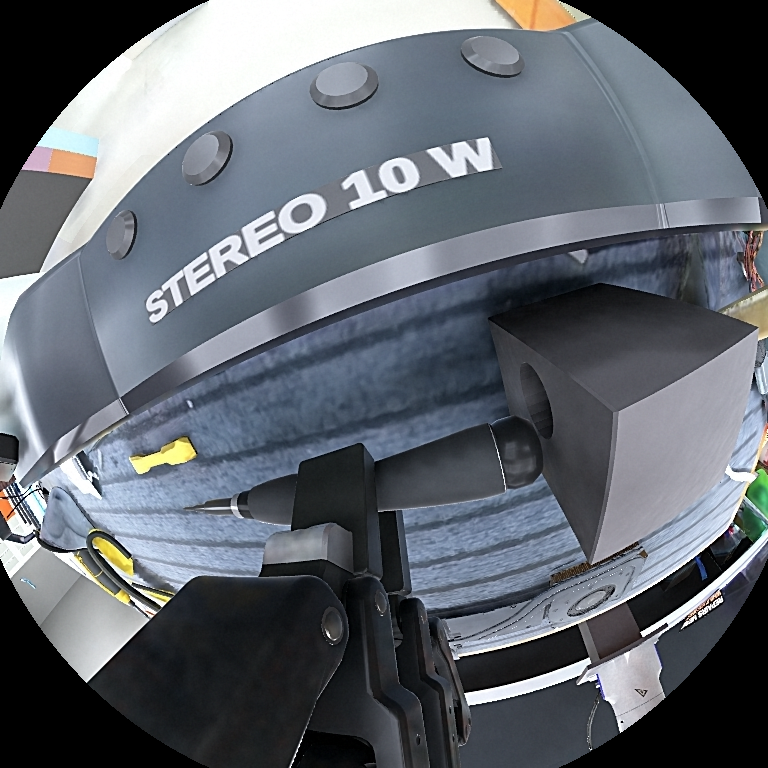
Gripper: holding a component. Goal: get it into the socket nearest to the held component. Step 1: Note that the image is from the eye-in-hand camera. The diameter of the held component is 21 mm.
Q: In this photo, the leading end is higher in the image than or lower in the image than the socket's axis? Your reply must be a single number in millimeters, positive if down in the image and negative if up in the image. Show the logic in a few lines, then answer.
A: Leading end at (539, 444), socket at (535, 401)
Gap along the axis ≈ 3.2 mm
Pushed straight in, it lands at (549, 440)
Its miss has a component of 41.6 px down in the image
Scale that way ≈ 3.43 px/mm
Offset = 41.6 / 3.43 = 12.1 mm
Answer: +12.1

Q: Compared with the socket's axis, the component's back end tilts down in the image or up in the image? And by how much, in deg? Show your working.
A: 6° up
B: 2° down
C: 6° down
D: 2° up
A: Leading end at (539, 444)
50 mm back along its center line: (376, 486)
If it were straight, that would be at (375, 494)
The difference has a component of 6.4 px up in the image
At about 3.23 px/mm, that's 6.4 / 3.23 = 2.0 mm
Its back end leans asin(2.0 / 50) = 2° that way, so its leading end points down in the image
Answer: D

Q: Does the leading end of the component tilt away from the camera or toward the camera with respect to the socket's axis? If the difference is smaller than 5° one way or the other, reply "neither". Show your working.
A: If it were straight, the component would be seen about 75° from end-on
It's seen about 78° from end-on
Its back end leans 78 - 75 = 3° away from the camera, so its leading end points toward the camera
Answer: neither

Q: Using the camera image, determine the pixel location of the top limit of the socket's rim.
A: (521, 363)

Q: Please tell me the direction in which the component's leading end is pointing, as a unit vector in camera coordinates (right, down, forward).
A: [0.93, -0.29, -0.24]

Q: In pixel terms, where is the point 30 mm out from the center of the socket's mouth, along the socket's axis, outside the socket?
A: (439, 433)

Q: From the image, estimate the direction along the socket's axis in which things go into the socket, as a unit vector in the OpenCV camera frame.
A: [0.93, -0.31, -0.18]

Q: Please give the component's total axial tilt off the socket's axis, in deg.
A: 4°
